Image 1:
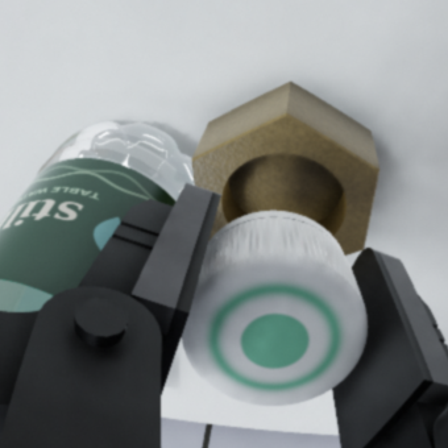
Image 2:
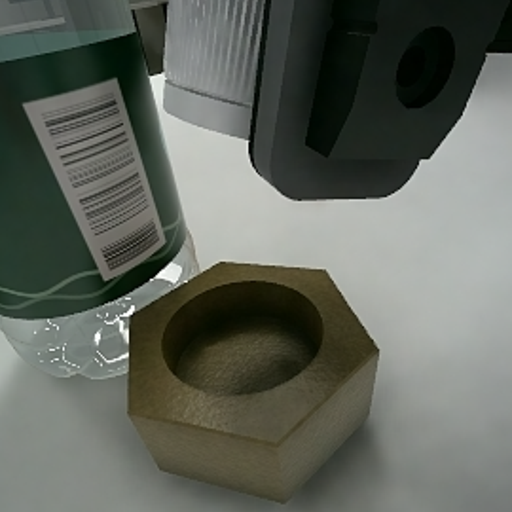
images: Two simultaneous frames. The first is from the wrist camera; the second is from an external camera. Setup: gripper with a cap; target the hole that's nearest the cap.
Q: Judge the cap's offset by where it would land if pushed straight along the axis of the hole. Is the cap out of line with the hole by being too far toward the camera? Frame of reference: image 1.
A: Yes
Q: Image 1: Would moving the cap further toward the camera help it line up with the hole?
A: No
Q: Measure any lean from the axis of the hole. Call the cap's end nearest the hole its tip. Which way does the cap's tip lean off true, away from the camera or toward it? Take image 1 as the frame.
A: Away
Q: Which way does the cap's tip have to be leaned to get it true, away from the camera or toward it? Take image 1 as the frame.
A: Toward
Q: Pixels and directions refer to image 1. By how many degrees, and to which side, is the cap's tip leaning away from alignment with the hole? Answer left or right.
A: 5 degrees, left
